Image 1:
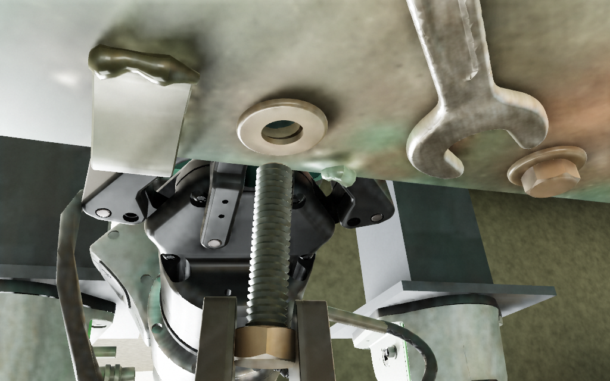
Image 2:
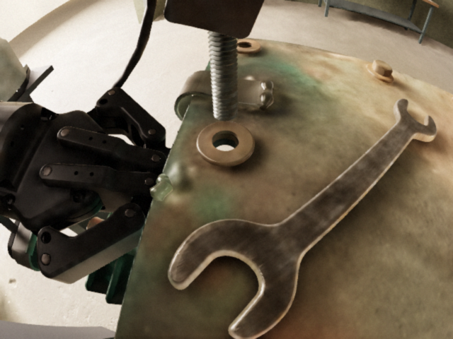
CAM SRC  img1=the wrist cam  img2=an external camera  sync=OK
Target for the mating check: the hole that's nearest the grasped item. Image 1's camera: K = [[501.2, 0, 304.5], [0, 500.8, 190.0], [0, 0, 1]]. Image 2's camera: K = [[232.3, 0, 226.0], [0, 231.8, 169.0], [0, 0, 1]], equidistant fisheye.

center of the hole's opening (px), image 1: (282, 132)
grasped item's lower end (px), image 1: (274, 169)
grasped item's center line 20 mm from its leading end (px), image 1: (270, 244)
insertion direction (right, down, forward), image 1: [-0.08, -0.88, 0.47]
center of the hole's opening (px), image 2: (225, 140)
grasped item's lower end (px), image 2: (225, 115)
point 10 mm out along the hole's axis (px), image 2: (225, 122)
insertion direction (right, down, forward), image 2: [0.00, 0.57, 0.82]
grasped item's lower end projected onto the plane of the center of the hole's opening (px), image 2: (225, 135)
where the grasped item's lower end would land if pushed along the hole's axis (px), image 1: (272, 132)
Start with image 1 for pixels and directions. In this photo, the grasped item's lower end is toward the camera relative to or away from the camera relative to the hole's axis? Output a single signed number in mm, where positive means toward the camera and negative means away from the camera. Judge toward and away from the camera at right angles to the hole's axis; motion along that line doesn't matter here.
0.5
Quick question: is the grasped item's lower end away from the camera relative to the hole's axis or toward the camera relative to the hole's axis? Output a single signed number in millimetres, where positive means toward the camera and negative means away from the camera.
0.5
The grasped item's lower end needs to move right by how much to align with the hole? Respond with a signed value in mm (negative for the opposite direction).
2.6
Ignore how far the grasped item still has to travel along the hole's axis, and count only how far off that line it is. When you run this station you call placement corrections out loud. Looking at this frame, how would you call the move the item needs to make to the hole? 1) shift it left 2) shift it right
2
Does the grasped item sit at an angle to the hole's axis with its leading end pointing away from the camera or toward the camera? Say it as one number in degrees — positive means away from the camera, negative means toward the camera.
-1
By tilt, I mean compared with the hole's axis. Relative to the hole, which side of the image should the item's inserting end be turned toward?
Left
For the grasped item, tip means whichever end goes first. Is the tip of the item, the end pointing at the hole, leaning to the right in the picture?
Yes
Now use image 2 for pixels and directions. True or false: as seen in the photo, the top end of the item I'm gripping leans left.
True
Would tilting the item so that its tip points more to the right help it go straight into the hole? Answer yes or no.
no
